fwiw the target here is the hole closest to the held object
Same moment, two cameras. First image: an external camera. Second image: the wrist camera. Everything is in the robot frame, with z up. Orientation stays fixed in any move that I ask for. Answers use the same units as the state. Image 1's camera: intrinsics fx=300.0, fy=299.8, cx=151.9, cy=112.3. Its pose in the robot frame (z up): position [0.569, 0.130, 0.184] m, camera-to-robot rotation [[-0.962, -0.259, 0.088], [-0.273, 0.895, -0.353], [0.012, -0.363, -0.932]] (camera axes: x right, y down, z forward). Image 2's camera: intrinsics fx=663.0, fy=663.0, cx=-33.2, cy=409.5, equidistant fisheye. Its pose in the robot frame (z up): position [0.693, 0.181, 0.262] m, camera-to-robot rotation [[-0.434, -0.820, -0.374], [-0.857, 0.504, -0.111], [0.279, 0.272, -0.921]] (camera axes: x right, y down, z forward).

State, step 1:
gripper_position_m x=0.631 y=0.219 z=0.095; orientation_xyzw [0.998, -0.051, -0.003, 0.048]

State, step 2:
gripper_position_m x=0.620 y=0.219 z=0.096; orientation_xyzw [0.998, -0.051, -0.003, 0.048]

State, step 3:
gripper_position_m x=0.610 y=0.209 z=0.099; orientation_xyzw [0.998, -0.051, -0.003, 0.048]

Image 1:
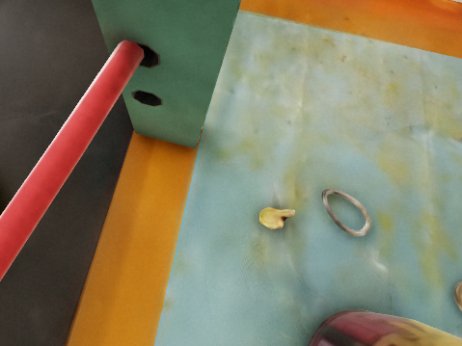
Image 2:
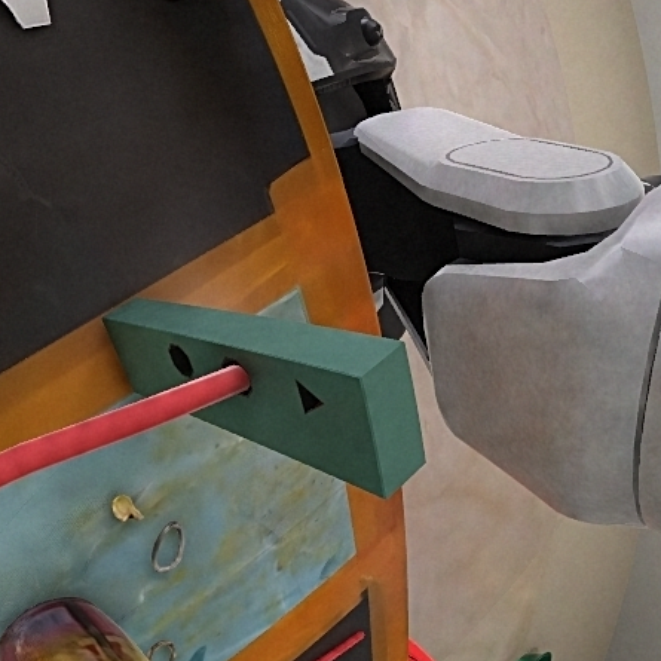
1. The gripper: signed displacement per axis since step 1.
x=-0.021 y=-0.010 z=0.004
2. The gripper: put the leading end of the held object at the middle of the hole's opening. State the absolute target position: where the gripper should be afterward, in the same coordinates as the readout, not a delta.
x=0.608 y=0.208 z=0.094
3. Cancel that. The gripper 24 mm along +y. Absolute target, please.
x=0.610 y=0.233 z=0.099
